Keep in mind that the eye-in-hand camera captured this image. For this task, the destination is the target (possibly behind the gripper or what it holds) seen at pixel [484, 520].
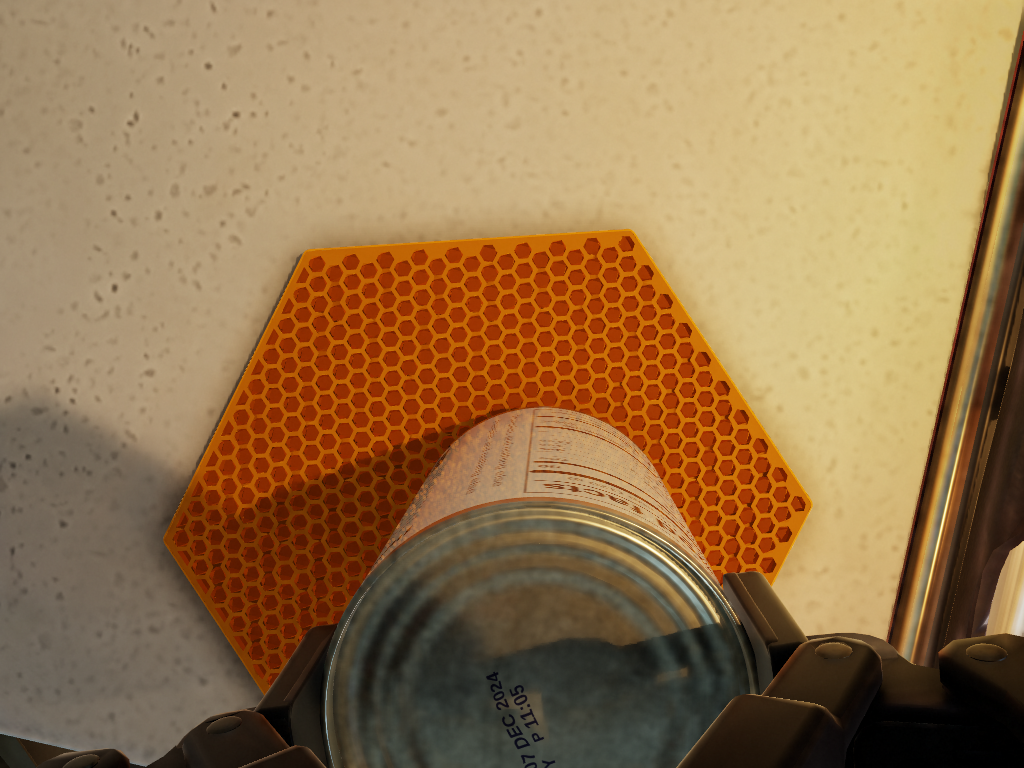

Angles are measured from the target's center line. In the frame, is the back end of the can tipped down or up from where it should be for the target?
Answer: down
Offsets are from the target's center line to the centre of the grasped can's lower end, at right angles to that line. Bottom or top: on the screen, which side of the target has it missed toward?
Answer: bottom
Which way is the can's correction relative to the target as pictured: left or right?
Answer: Left
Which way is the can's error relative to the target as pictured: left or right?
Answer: Right
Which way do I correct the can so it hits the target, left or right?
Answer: left
